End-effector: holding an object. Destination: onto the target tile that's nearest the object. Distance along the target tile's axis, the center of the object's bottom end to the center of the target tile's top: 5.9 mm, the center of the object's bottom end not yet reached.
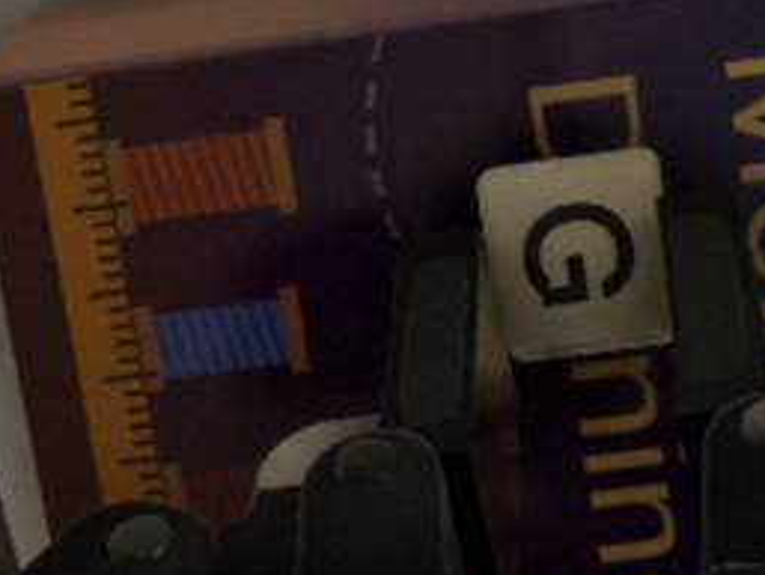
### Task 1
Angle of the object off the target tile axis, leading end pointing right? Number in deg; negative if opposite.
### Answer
0
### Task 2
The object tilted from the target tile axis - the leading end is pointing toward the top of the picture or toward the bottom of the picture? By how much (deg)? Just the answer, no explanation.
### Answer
down, 6°
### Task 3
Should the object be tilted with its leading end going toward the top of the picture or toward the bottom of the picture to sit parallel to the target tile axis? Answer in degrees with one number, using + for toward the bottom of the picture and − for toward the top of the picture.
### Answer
-6
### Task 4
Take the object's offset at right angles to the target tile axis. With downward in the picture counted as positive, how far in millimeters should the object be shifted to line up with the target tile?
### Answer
+4.3 mm
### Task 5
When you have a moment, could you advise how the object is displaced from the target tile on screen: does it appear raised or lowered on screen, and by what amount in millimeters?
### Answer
Raised, 4.3 mm
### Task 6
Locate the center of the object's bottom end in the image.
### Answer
[579, 246]
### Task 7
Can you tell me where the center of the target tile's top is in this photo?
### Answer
[584, 271]
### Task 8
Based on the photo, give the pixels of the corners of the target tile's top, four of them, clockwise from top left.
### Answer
[483, 198], [659, 173], [684, 344], [510, 367]
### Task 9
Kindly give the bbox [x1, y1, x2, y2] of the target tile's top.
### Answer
[483, 173, 684, 367]
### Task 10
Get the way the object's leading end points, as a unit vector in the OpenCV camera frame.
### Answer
[0.04, -0.06, 1.00]
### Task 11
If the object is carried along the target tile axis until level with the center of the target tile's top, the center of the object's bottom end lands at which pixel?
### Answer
[581, 233]
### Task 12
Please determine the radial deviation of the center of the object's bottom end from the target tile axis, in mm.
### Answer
4.3 mm
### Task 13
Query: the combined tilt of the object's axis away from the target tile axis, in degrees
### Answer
6°
